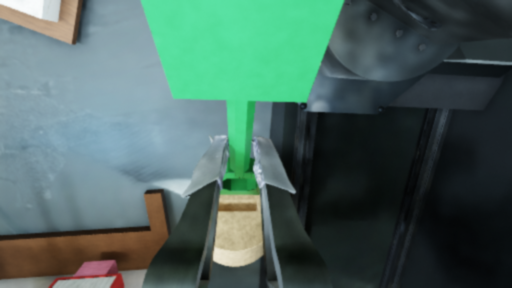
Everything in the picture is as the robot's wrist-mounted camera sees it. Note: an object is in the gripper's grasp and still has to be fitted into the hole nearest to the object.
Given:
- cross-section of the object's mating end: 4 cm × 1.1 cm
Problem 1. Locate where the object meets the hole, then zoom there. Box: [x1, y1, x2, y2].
[100, 0, 360, 260]
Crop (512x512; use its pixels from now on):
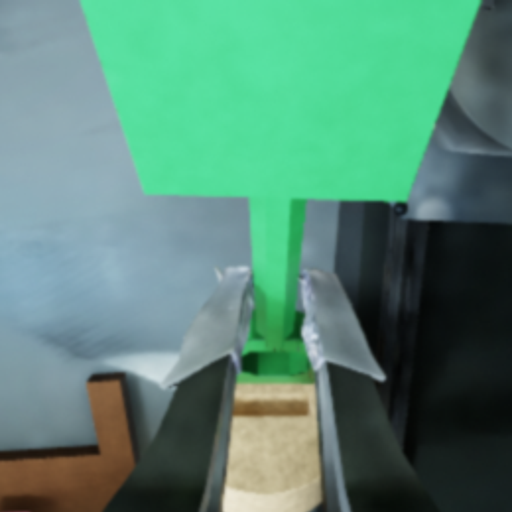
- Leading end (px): (274, 370)
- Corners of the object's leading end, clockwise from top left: (231, 357), (316, 358), (317, 384), (229, 383)
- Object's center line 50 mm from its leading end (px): (275, 314)
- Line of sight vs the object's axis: 20°
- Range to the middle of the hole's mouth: 23.4 cm
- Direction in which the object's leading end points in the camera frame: [-0.07, 0.51, 0.86]
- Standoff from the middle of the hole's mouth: 39 mm
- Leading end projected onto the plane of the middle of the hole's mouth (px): (273, 414)
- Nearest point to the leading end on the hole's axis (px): (267, 360)

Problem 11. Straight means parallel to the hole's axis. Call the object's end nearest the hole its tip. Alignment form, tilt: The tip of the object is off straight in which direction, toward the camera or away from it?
The tip is off straight by 11° away from the camera.

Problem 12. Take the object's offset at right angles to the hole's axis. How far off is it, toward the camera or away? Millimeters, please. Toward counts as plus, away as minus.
+5 mm

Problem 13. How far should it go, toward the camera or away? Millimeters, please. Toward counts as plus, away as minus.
-5 mm

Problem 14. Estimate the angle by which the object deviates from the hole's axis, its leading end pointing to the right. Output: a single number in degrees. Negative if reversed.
0

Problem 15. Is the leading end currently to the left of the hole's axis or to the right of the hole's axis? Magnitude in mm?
Right, 3 mm

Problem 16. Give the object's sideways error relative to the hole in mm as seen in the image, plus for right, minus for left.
+3 mm
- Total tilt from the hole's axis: 11°
